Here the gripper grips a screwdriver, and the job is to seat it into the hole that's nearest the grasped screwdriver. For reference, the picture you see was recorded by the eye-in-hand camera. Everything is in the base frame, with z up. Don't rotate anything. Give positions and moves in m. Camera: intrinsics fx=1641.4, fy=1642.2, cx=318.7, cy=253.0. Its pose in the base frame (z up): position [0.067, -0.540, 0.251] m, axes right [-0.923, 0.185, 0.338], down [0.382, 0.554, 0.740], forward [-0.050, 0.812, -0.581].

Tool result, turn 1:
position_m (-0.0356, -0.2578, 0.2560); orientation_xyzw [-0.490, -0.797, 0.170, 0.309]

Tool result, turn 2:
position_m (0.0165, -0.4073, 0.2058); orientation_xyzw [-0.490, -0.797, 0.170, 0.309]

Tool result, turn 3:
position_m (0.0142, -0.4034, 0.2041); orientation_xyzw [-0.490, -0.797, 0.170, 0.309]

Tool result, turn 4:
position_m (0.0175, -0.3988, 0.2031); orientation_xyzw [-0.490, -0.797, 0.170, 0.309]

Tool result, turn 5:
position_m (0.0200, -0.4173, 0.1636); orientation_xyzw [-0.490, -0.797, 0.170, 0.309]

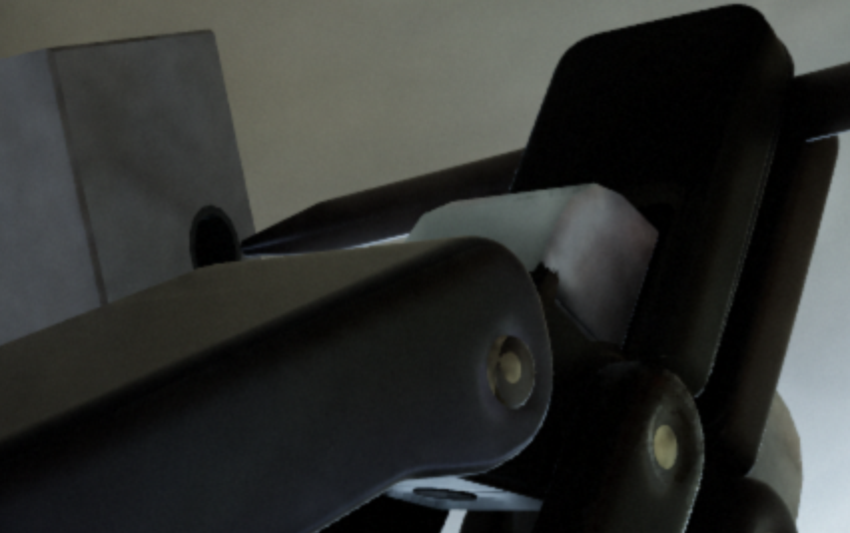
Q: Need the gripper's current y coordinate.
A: -0.4173
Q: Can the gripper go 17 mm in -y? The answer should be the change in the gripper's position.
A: (0.0000, -0.0170, 0.0000)
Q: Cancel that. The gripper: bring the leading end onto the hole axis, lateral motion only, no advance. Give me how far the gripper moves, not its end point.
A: (0.0020, -0.0030, 0.0014)
